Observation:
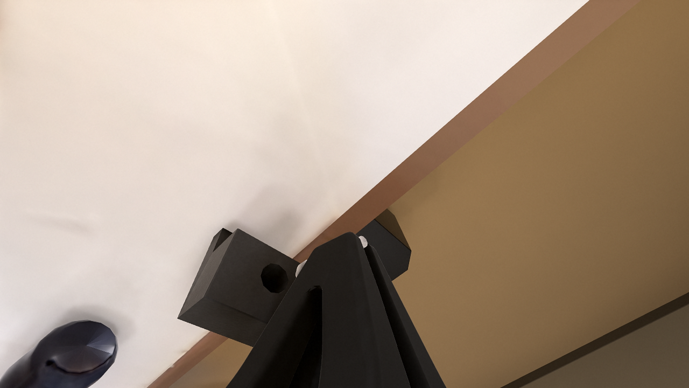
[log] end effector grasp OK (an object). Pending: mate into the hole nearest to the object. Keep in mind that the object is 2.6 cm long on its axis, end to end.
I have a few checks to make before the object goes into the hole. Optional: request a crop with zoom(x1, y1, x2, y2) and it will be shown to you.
zoom(200, 220, 330, 350)
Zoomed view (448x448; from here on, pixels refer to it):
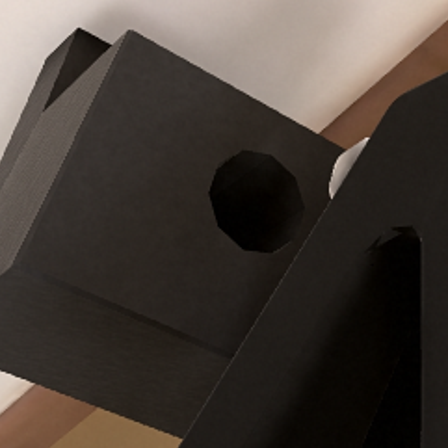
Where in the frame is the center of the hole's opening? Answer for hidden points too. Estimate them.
[258, 200]
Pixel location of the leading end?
[347, 193]
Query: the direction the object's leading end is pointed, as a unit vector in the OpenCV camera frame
[-0.67, 0.50, 0.55]
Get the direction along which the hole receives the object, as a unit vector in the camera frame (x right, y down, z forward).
[-0.67, 0.52, 0.52]
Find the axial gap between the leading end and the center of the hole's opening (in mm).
18.1
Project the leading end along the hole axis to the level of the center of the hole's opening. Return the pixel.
[238, 262]
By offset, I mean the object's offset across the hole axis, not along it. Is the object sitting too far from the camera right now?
No
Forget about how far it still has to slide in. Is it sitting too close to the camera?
Yes
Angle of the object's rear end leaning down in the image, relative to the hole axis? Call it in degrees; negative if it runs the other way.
1
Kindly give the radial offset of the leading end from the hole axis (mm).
6.9
